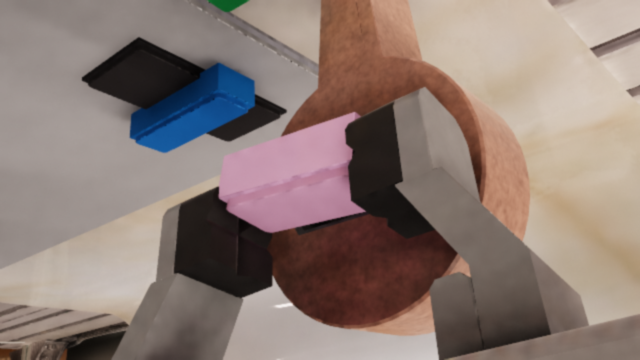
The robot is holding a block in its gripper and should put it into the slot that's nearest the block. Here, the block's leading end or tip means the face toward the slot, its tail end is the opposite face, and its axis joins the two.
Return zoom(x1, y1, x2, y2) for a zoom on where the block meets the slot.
zoom(260, 10, 530, 280)
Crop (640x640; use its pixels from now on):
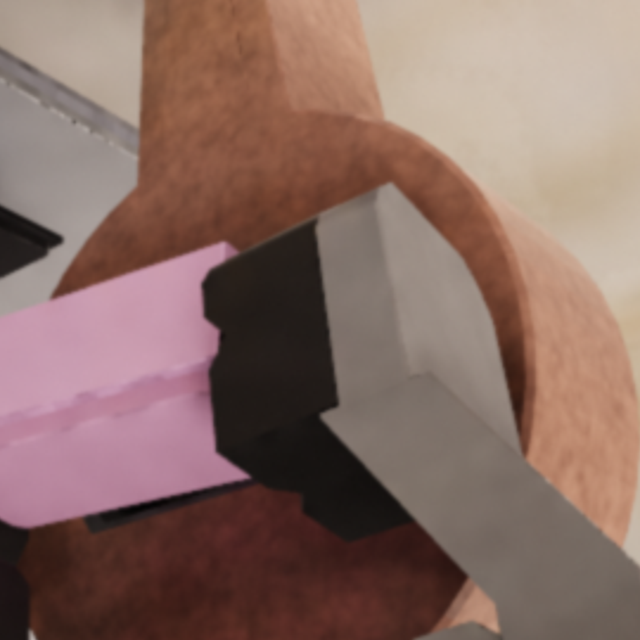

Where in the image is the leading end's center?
(169, 443)

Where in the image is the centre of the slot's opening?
(227, 416)

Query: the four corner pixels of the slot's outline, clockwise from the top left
(89, 401), (376, 293), (392, 435), (93, 526)

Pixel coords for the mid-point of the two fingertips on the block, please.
(102, 360)

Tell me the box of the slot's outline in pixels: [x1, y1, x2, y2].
[89, 293, 392, 526]

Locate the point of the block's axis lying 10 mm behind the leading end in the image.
(96, 393)

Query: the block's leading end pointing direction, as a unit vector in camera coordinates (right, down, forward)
[0.60, 0.42, 0.69]

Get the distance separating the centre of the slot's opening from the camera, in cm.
13.2 cm

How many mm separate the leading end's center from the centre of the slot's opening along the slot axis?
9.2 mm

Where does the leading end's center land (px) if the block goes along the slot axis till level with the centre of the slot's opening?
(234, 467)

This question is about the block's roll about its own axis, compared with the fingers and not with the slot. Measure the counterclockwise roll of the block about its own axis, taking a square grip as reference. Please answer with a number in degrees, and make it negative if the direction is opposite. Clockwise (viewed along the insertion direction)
-9

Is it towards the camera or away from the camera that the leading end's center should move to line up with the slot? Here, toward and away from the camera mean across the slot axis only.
Away

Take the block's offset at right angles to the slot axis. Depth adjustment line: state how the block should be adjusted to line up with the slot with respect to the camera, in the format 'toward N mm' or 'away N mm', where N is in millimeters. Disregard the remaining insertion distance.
away 3.0 mm

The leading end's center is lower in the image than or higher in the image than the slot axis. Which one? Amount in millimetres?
4.0 mm lower

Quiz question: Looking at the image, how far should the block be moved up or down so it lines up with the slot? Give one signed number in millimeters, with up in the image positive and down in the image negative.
+4.0 mm

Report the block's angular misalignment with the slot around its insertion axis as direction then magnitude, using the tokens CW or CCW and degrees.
CW 2

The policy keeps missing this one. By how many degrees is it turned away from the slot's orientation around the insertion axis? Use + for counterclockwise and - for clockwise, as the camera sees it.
-2°

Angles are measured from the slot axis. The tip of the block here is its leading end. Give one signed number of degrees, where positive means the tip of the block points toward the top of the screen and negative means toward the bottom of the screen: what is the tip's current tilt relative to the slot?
-10

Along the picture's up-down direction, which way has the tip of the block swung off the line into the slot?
Downward
